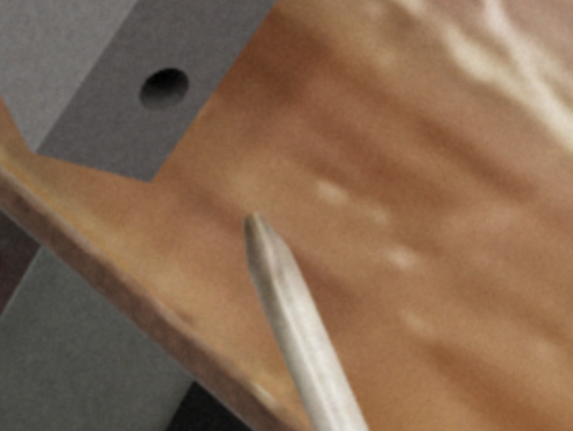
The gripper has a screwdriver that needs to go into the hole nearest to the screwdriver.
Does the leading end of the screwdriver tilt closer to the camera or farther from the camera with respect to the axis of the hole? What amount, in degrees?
closer, 17°

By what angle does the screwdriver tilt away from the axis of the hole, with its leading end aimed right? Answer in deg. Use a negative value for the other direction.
+9

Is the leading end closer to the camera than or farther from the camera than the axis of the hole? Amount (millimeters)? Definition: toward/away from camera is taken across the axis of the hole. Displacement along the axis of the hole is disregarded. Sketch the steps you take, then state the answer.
Leading end at (250,215), hole at (164,89)
Gap along the axis ≈ 20.2 mm
Pushed straight in, it lands at (175,98)
Its miss has a component of 12.7 px farther from the camera
Scale that way ≈ 6.7 px/mm
Offset = 12.7 / 6.7 = 1.9 mm
So: farther, 1.9 mm

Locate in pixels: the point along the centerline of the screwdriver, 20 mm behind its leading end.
(323,391)

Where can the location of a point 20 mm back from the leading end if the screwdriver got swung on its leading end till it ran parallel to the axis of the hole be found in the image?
(336,351)
